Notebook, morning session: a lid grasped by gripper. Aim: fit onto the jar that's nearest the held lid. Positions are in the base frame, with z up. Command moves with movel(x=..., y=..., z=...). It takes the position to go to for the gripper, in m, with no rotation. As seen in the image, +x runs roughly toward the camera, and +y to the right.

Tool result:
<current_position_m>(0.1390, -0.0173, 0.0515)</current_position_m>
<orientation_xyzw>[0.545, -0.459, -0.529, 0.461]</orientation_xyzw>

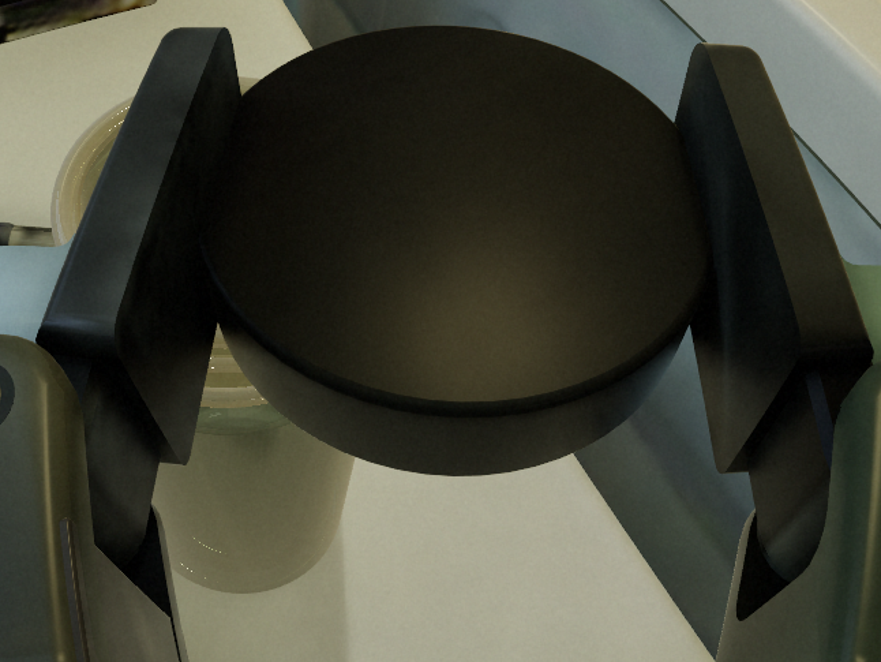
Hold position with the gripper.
movel(x=0.1390, y=-0.0173, z=0.0515)
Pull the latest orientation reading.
[0.545, -0.459, -0.529, 0.461]
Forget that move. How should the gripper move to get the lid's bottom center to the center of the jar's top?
movel(x=0.1272, y=-0.0445, z=0.0445)
